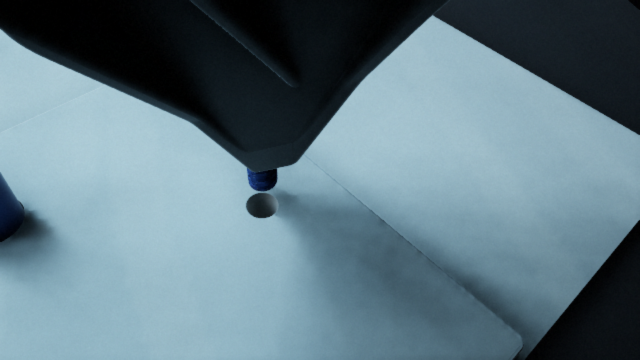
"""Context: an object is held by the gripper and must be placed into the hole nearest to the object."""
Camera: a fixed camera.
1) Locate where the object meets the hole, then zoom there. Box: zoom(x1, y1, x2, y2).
zoom(210, 140, 310, 240)
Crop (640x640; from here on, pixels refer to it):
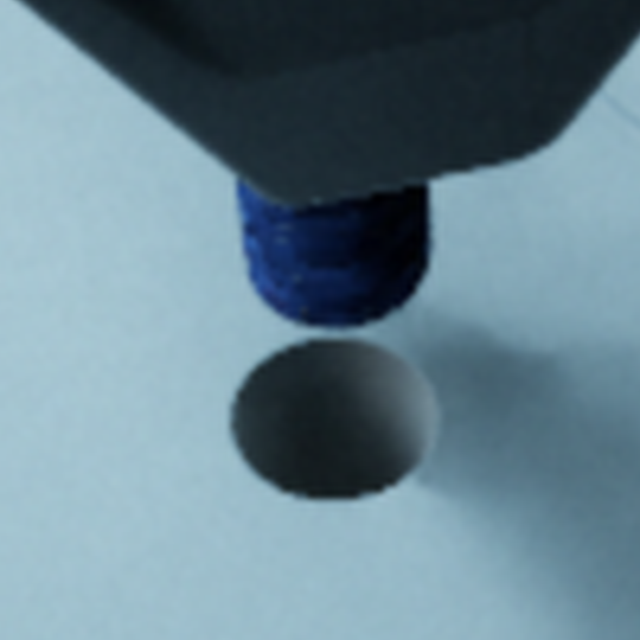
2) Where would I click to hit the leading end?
(338, 251)
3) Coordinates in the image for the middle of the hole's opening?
(334, 416)
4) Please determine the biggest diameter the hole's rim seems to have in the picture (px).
201
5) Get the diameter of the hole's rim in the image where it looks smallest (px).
158
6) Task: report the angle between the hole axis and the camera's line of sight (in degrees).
36.9
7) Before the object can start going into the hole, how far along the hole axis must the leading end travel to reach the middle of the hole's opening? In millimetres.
6.6 mm
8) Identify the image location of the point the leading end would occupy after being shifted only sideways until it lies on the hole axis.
(331, 324)
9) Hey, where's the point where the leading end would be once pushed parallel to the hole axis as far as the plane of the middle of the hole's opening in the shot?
(341, 344)
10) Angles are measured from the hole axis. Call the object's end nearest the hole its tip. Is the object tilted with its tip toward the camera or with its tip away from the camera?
It's tilted 7.5° with its tip away from the camera.
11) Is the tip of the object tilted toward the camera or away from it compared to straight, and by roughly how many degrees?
Away from the camera, 7.5°
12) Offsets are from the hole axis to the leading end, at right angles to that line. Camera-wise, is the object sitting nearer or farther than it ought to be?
farther
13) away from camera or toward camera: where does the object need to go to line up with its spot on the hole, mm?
toward camera, 4.1 mm
